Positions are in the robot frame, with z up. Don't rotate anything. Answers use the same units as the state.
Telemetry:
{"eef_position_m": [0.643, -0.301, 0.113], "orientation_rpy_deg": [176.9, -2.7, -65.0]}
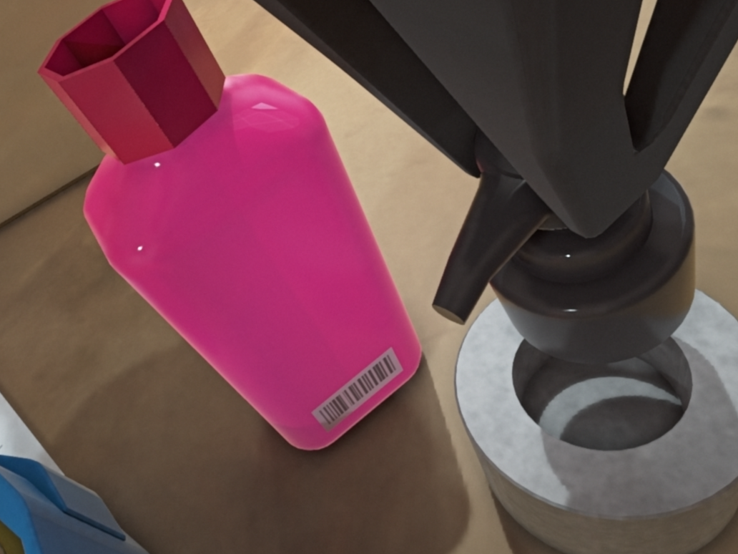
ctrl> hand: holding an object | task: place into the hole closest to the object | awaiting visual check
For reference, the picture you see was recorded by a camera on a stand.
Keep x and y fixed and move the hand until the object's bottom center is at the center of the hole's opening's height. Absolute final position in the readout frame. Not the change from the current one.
[0.643, -0.301, 0.089]
